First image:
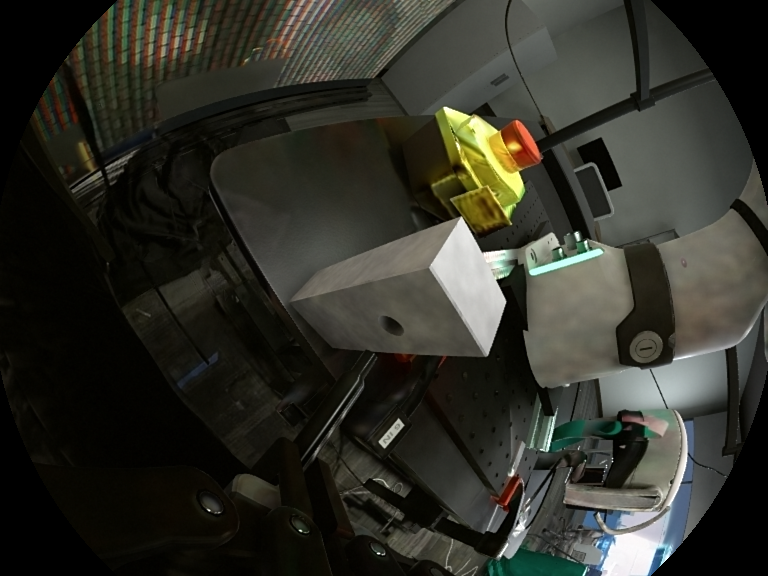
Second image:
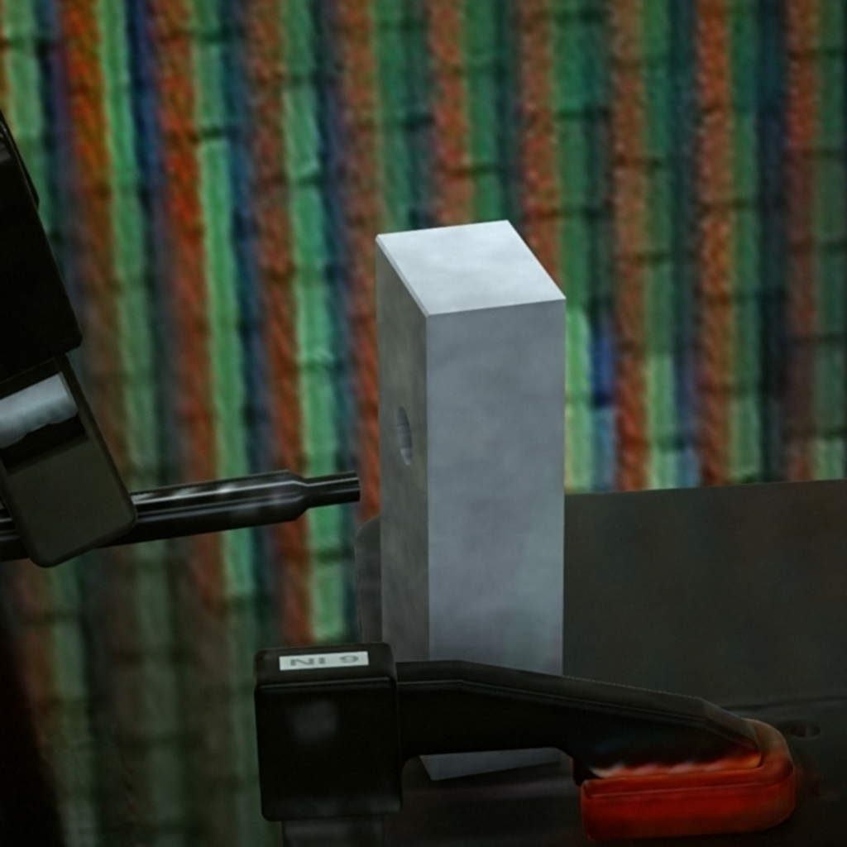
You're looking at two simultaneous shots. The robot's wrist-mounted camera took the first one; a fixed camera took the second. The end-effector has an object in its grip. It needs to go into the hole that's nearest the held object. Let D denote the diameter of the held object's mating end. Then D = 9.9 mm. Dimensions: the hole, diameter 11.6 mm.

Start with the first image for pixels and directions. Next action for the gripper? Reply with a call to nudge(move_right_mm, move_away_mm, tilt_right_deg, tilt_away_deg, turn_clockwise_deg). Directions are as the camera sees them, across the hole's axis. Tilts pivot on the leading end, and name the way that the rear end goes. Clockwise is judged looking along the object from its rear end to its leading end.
nudge(0.3, -8.6, 0, 0, 0)
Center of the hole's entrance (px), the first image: [390, 326]
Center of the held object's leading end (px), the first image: [371, 354]
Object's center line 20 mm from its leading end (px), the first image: [342, 395]
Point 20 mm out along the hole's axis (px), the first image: [362, 367]
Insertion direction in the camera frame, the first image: [0.50, -0.66, 0.55]
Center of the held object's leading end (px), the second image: [356, 486]
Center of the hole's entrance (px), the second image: [404, 435]
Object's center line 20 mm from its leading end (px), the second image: [255, 500]
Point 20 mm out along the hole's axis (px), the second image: [304, 448]
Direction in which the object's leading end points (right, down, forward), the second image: [0.96, -0.13, 0.23]
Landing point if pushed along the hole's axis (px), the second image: [410, 479]
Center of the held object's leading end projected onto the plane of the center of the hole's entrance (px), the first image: [384, 333]
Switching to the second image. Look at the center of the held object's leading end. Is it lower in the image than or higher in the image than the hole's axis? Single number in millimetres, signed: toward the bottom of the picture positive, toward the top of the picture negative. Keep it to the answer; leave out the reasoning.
9
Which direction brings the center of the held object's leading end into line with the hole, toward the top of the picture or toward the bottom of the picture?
Up
